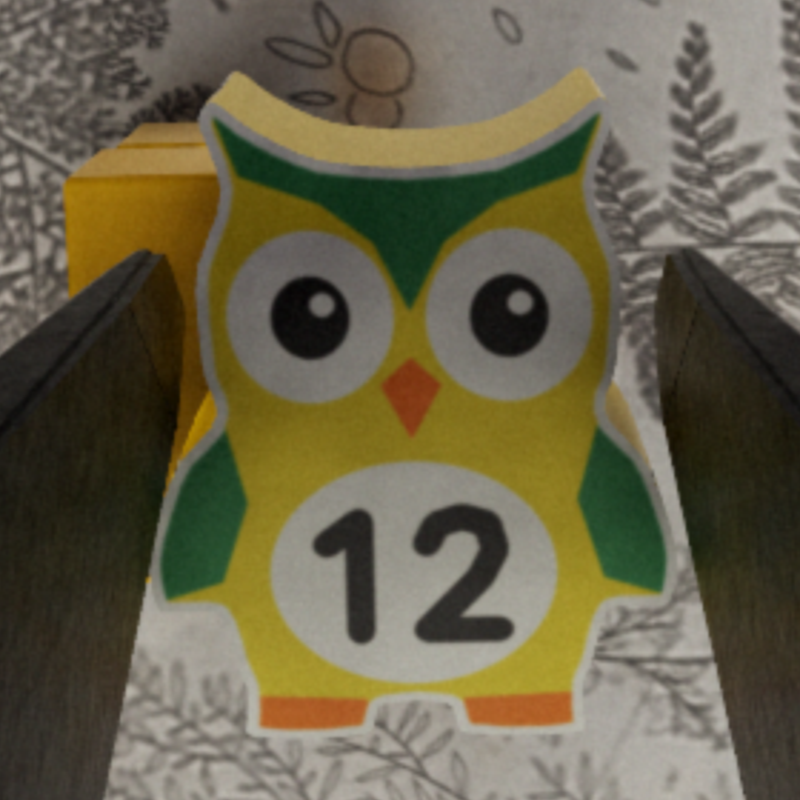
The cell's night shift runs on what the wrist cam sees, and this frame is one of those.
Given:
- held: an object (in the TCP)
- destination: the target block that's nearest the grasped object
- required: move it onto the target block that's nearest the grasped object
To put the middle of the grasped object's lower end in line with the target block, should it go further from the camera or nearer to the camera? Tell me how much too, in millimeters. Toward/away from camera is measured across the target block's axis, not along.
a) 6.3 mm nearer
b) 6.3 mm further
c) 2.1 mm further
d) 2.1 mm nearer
b
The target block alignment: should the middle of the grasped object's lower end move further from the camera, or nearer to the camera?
further
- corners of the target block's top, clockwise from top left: (58, 175), (292, 169), (305, 579), (80, 589)
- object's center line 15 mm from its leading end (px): (411, 420)
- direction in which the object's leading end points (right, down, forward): [-0.01, -0.21, 0.98]
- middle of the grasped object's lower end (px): (413, 367)
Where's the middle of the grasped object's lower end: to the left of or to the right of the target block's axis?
right
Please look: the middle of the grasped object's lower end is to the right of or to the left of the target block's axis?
right
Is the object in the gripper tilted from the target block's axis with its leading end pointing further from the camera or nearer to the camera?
nearer
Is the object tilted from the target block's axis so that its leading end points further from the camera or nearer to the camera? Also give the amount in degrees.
nearer, 5°
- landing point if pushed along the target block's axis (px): (410, 350)
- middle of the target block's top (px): (184, 382)
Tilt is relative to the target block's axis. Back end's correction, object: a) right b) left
a
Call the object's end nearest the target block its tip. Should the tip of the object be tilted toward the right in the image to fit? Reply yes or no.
no
